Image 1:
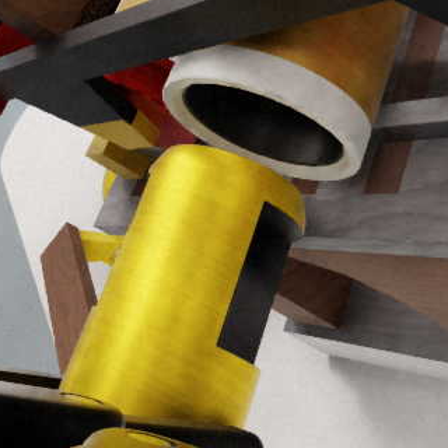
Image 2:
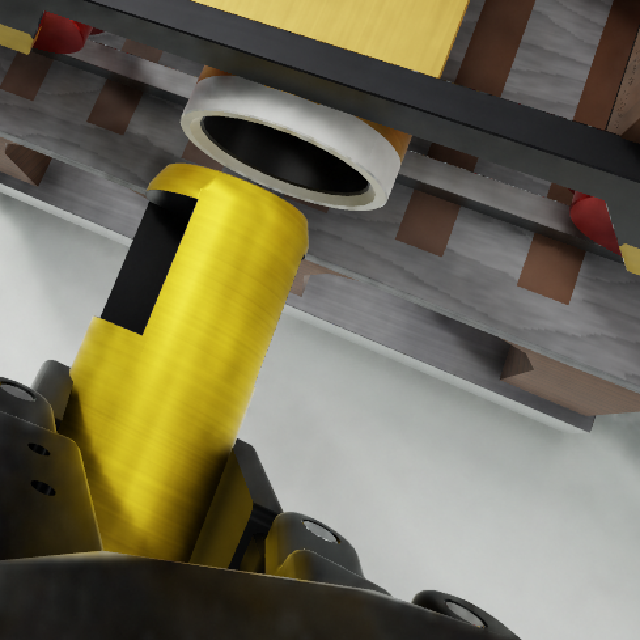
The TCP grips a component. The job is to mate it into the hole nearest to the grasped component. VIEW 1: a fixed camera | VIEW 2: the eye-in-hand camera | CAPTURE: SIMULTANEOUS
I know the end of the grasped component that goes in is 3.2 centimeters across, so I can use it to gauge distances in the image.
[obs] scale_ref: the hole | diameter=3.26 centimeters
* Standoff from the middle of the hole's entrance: 8.7 mm
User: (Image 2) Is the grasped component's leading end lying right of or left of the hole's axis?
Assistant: Left
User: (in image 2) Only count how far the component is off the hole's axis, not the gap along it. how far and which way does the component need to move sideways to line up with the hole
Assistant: 5.1 mm right
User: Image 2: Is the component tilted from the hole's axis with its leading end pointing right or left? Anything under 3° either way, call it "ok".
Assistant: ok
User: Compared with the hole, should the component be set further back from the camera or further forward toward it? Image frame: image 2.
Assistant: Further forward
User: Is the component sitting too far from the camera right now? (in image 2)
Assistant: Yes
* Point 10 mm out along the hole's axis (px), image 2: (259, 208)
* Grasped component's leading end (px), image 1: (234, 177)
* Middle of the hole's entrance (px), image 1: (258, 130)
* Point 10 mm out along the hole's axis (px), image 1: (240, 177)
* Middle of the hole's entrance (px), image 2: (279, 161)
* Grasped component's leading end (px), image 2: (235, 195)
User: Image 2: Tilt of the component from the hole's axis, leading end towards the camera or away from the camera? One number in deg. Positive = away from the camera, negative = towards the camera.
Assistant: 0.1
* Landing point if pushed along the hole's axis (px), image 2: (253, 154)
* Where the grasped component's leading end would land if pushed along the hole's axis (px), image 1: (249, 137)
